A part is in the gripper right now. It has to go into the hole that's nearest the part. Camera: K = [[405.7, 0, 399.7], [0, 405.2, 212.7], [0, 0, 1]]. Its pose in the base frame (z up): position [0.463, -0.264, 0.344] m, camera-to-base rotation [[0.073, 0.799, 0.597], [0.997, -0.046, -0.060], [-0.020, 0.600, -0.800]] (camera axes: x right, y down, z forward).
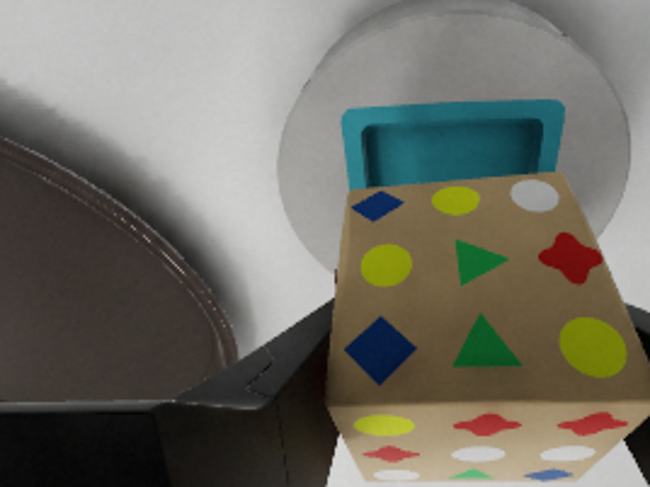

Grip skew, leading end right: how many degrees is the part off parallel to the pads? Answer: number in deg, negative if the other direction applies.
0
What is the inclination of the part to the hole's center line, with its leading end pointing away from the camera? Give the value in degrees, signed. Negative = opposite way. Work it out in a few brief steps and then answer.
If it were straight, the part would be seen about 42° from end-on
It's seen about 50° from end-on
Its tail end leans 50 - 42 = 8° farther from the camera, so its leading end points closer to the camera
Answer: -8
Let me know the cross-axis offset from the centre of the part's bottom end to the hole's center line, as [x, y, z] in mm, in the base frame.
[-0.9, 0.2, 0.0]
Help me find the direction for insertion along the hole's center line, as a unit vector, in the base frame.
[0.00, 0.00, -1.00]
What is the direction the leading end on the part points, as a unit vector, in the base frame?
[-0.15, 0.00, -0.99]
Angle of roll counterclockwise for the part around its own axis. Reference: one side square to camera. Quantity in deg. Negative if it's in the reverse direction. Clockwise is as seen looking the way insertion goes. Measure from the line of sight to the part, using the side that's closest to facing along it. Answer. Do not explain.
-3
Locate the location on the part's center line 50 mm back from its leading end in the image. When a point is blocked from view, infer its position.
[475, 421]
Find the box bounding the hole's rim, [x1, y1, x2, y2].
[355, 114, 546, 261]
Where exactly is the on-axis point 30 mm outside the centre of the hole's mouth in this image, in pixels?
[457, 255]
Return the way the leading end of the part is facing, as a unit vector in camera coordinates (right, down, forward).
[0.01, -0.71, 0.70]
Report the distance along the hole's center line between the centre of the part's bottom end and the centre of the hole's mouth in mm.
25.1 mm
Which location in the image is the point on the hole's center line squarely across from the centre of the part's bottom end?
[456, 244]
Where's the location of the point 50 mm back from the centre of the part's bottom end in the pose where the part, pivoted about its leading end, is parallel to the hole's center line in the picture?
[476, 406]
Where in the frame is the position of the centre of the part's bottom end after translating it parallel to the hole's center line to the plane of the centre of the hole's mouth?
[449, 199]
